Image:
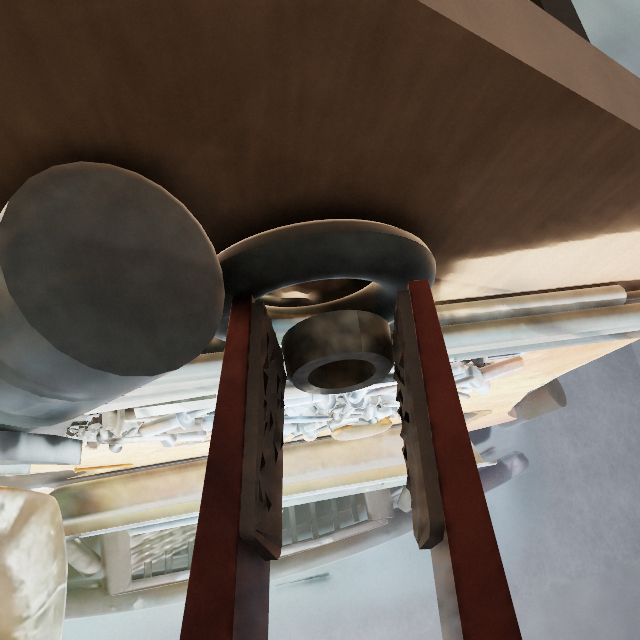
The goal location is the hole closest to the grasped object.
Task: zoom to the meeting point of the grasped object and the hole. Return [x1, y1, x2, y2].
[170, 130, 540, 500]
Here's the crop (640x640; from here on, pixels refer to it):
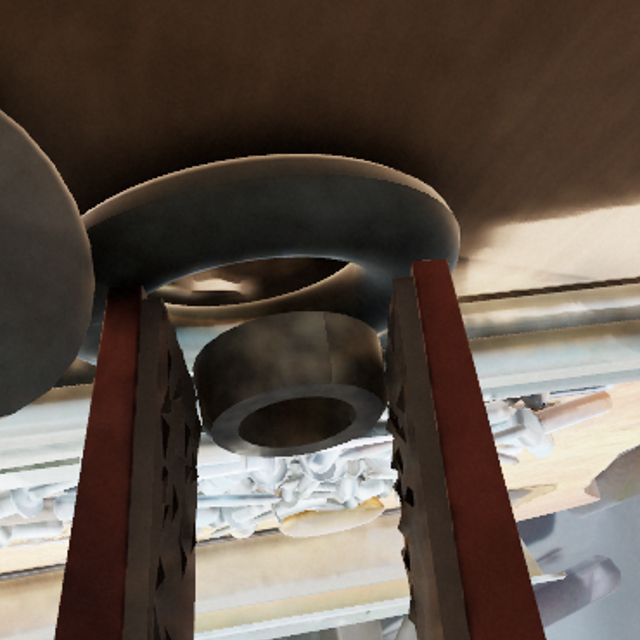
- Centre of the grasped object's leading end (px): (286, 361)
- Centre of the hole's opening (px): (254, 320)
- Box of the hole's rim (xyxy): [116, 261, 389, 365]
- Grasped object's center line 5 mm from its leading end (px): (292, 398)
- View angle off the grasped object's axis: 62 degrees
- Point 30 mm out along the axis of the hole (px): (296, 574)
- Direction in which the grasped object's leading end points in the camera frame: [-0.13, -0.86, 0.50]
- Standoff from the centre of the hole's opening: 5.1 mm
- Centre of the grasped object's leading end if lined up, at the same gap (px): (260, 360)
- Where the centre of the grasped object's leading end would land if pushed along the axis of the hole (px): (279, 322)
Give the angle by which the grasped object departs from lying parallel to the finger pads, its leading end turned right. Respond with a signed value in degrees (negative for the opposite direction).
-6
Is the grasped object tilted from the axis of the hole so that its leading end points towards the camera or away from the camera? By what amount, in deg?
11 degrees away
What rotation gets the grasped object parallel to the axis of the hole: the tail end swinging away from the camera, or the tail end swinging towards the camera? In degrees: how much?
11 degrees away
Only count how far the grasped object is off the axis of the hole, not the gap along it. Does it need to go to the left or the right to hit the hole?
left
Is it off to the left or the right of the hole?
right
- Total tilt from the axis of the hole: 11 degrees
